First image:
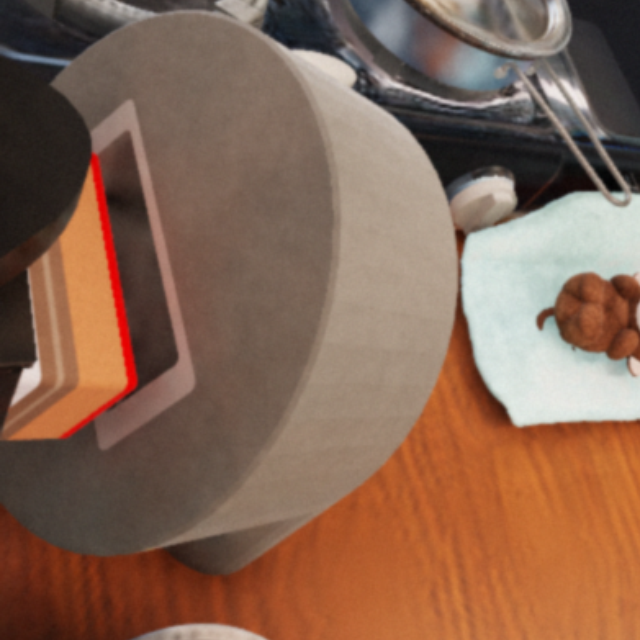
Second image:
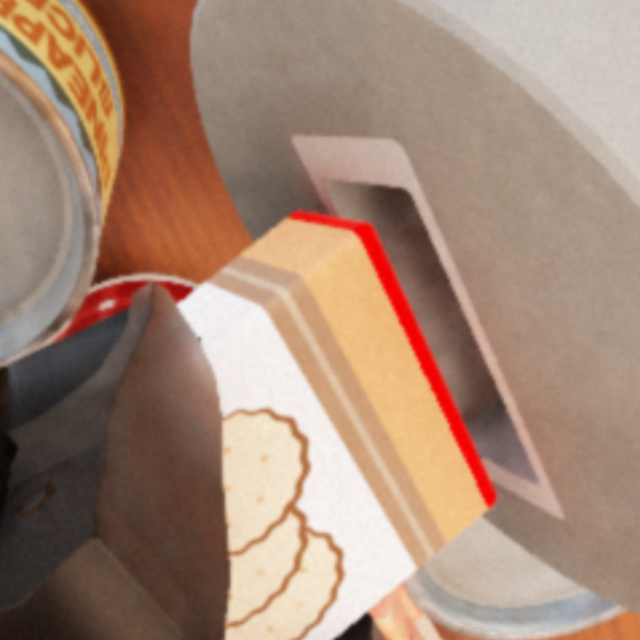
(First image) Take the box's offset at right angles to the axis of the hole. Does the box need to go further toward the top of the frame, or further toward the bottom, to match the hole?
Further toward the top
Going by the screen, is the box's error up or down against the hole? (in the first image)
The error is down on the screen.
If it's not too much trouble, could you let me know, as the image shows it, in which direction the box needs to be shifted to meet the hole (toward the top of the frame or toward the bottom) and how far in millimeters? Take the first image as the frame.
Toward the top of the frame, 5.2 mm
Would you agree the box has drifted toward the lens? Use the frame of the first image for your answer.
No
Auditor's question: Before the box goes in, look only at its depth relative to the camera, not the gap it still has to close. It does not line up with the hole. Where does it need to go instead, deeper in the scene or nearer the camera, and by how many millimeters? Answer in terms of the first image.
Nearer the camera, 2.6 mm
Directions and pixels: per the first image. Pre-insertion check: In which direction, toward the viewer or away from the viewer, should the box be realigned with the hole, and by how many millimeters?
Toward the viewer, 2.6 mm
